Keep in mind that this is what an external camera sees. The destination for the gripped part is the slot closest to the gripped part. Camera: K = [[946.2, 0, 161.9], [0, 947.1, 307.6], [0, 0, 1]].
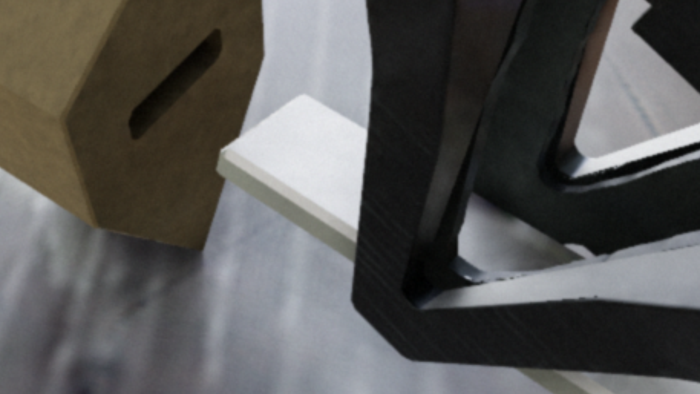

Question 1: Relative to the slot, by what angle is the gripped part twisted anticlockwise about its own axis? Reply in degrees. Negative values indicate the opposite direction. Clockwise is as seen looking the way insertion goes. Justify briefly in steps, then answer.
Across its leading end, its midline runs from (253, 141) to (260, 113)
Matched to the slot, that would run from (256, 139) to (256, 116)
So it's rolled about 18° clockwise
Answer: -18
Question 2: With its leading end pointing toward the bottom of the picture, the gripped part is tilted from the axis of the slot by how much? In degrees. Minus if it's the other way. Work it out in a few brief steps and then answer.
Leading end at (256, 128)
50 mm back along its center line: (568, 335)
If it were straight, that would be at (589, 305)
The difference has a component of 36.4 px toward the bottom of the picture
At about 8.43 px/mm, that's 36.4 / 8.43 = 4.3 mm
Its back end leans asin(4.3 / 50) = 5° that way, so its leading end points toward the top of the picture
Answer: -5
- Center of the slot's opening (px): (176, 83)
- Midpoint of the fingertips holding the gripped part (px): (448, 265)
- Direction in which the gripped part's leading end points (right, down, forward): [-0.72, -0.58, 0.38]
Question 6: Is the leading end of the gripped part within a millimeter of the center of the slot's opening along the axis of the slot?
No
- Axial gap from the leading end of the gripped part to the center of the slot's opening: 15.2 mm
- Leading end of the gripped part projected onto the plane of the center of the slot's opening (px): (174, 84)
